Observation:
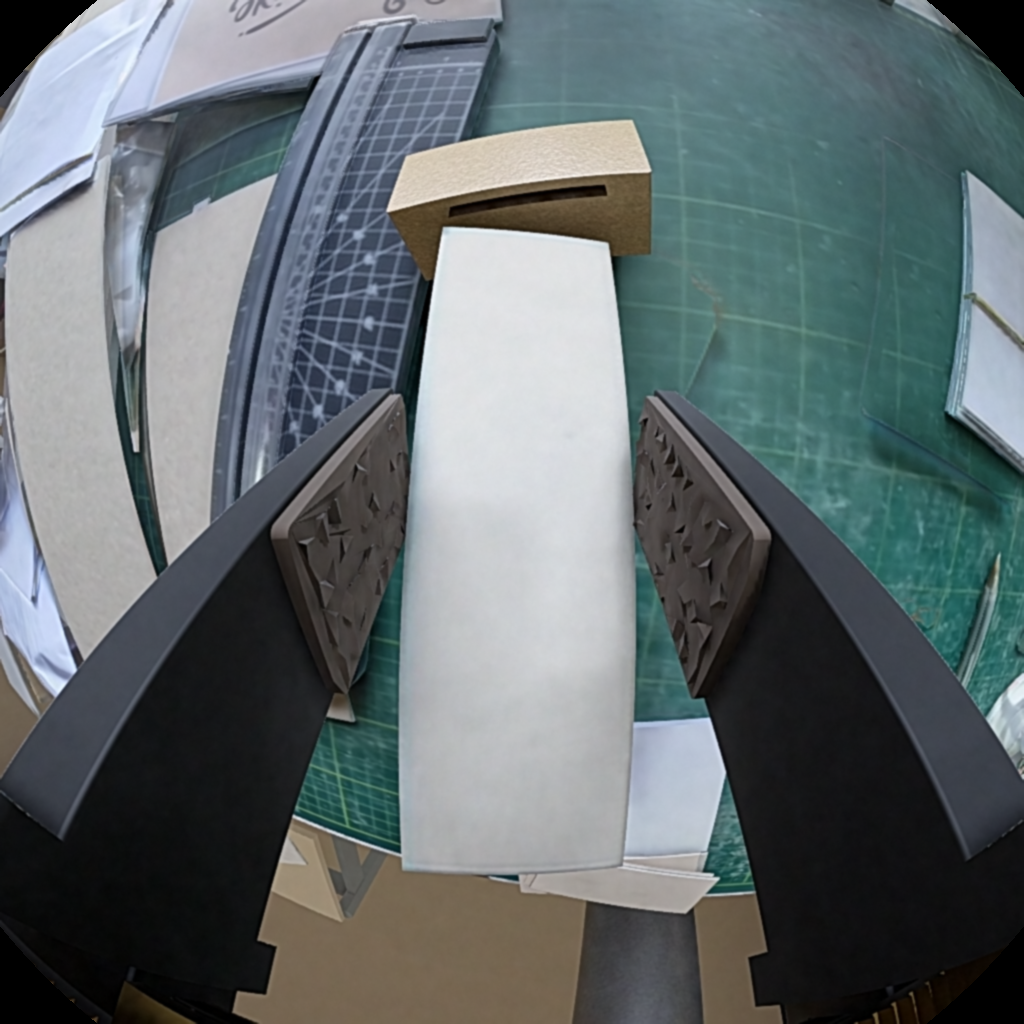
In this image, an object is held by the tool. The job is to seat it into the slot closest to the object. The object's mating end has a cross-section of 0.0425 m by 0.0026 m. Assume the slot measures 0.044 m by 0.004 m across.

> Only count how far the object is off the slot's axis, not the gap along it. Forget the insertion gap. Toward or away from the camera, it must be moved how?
Toward the camera

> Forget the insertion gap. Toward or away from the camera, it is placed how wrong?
Too far away from the camera

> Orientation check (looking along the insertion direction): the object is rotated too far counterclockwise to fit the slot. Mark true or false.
False

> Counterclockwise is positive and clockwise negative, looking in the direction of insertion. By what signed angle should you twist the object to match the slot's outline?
+17°

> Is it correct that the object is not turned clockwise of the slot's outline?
No

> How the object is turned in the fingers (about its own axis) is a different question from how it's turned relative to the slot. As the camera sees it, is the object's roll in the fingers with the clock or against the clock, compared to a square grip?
with the clock

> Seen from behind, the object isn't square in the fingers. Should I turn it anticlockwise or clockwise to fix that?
anticlockwise
